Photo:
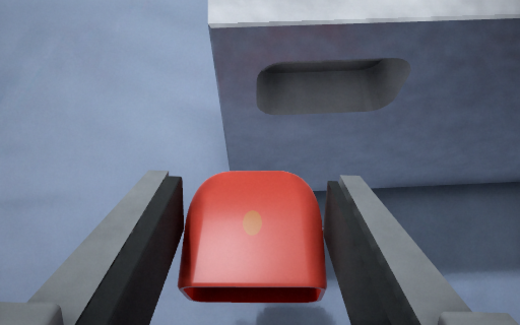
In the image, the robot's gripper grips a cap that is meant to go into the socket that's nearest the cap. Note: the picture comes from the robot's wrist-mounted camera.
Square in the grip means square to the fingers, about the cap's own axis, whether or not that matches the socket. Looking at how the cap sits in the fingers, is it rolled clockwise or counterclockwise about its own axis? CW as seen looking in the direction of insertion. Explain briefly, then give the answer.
Across its leading end, its midline runs from [211, 179] to [299, 178]
Square in the fingers, that would run from [211, 178] to [298, 180]
So it's rolled about 4° counterclockwise
Answer: counterclockwise
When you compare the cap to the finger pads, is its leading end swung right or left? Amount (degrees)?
0°
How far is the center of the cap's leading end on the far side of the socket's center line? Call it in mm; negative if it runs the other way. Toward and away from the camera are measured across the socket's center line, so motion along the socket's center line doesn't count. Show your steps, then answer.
Leading end at [255, 179], socket at [329, 89]
Gap along the axis ≈ 17.7 mm
Pushed straight in, it lands at [251, 111]
Its miss has a component of 13.5 px farther from the camera
Scale that way ≈ 2.27 px/mm
Offset = 13.5 / 2.27 = 5.9 mm
Answer: 5.9
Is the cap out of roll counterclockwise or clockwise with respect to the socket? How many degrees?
counterclockwise, 3°
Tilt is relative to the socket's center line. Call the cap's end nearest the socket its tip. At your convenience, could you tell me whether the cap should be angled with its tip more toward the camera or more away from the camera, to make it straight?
Toward
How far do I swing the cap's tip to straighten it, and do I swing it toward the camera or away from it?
7°, toward the camera
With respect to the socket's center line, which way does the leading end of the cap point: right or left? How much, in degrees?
right, 3°
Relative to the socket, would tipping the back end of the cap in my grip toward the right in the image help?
Yes
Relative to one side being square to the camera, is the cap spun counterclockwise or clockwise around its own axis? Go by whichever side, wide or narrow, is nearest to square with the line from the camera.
counterclockwise
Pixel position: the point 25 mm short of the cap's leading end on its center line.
[253, 292]
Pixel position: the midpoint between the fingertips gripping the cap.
[253, 204]
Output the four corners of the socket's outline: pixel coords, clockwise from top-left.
[256, 62], [419, 57], [387, 110], [256, 115]
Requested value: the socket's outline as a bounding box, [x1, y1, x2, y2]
[256, 57, 419, 115]
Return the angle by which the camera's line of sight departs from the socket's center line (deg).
57°
